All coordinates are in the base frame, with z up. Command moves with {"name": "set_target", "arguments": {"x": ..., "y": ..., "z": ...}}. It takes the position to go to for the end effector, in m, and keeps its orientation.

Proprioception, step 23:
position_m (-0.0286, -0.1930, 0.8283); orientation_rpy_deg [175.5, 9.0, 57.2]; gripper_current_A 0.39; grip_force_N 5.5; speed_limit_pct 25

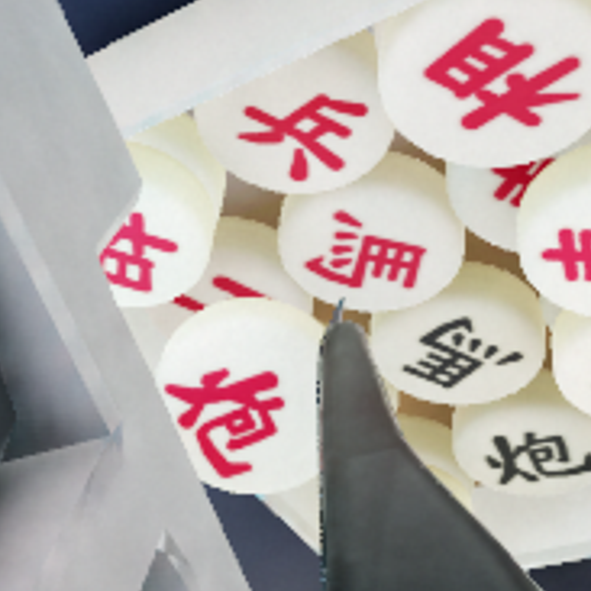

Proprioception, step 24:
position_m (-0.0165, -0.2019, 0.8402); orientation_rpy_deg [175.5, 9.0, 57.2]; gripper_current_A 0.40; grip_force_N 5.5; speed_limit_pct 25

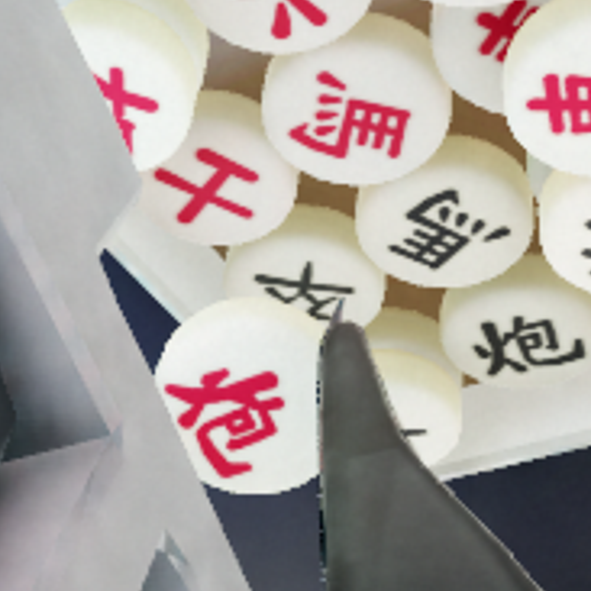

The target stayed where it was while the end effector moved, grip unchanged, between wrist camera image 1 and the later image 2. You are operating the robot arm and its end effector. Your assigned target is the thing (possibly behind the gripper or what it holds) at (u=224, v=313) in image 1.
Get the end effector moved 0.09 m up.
{"name": "set_target", "arguments": {"x": -0.0165, "y": -0.2019, "z": 0.9302}}
